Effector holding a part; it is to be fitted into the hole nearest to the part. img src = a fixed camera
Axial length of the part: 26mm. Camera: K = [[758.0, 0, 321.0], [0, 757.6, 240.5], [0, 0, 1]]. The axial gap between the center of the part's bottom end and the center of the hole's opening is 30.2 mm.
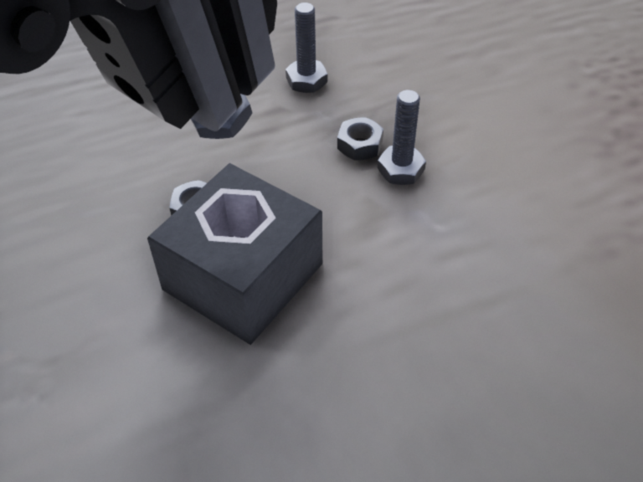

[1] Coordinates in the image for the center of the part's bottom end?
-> [220, 114]

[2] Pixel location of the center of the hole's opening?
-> [235, 215]

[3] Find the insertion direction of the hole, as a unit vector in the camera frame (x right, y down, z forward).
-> [0.01, 0.64, 0.77]

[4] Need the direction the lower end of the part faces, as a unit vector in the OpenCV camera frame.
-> [0.09, 0.42, 0.90]

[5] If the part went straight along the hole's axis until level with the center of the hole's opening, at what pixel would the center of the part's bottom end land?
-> [234, 214]

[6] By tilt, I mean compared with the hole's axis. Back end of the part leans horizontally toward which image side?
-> Left

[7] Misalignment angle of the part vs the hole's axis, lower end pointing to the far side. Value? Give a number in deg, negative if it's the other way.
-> 13

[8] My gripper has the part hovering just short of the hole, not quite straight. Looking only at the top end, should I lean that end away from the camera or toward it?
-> Away from the camera.
